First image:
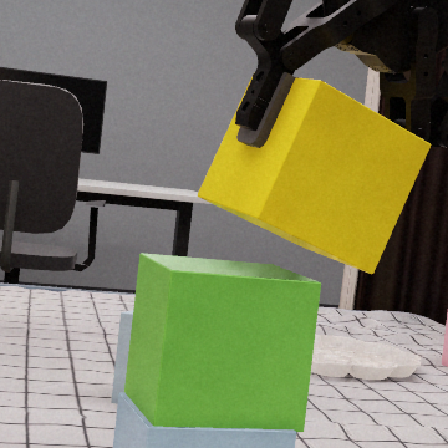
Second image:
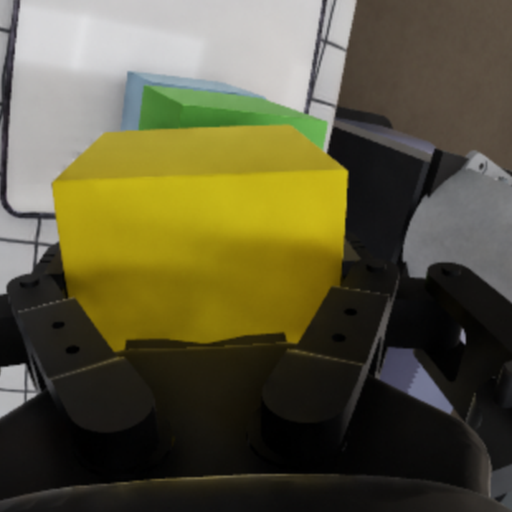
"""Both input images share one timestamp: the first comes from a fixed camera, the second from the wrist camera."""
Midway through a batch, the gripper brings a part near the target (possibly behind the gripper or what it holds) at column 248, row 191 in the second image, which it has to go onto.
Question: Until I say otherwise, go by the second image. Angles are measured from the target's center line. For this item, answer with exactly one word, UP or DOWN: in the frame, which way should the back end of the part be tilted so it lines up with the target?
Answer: DOWN

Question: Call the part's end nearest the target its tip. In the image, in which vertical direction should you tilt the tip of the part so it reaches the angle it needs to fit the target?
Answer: Up

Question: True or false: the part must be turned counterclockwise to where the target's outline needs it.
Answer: False

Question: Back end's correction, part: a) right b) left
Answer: a

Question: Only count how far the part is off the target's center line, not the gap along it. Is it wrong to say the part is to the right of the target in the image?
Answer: Yes

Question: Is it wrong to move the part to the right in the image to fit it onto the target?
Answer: No
